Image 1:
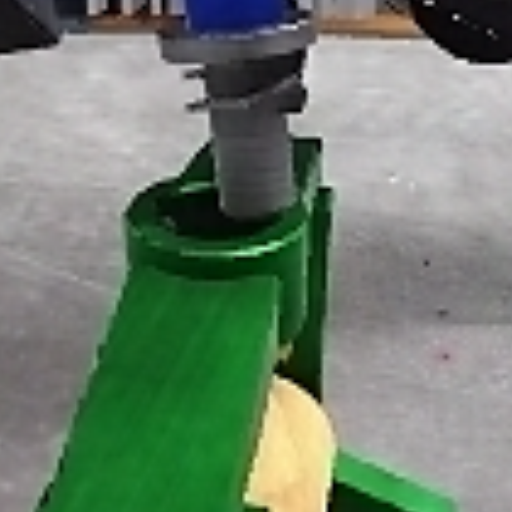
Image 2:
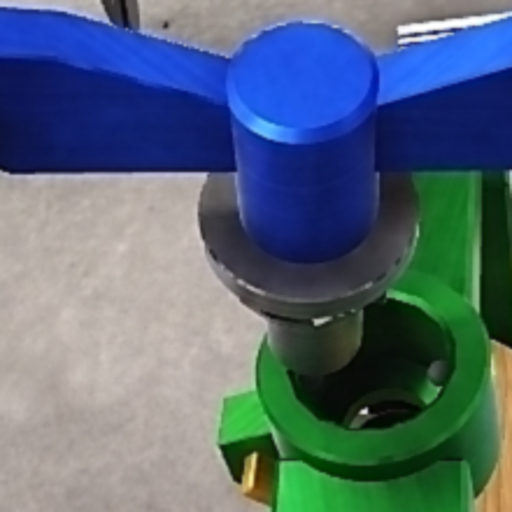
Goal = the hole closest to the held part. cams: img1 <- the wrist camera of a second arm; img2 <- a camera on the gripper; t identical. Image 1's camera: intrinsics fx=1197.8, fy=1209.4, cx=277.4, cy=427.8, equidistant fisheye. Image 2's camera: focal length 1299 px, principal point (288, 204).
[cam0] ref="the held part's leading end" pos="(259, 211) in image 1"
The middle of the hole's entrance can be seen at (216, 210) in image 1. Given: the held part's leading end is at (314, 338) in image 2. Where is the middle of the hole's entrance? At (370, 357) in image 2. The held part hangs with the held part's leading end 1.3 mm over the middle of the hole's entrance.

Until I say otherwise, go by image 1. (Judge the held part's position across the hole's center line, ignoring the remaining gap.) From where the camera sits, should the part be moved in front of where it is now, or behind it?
behind

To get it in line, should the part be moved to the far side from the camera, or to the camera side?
To the far side from the camera, 3 mm.

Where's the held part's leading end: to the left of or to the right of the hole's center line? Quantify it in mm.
7 mm right

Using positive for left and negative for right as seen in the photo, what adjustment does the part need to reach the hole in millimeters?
+7 mm

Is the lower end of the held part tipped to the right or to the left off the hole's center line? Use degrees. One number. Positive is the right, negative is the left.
8

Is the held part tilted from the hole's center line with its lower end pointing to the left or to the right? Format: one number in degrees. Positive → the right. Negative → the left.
8

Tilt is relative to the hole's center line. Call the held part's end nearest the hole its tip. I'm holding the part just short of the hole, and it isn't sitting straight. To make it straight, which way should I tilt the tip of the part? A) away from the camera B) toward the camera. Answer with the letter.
A
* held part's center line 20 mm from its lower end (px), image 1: (244, 88)
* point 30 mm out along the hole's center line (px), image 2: (334, 202)
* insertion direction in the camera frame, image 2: [0.18, 0.65, 0.74]
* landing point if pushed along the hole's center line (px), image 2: (316, 344)
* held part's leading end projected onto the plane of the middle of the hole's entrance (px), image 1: (259, 219)
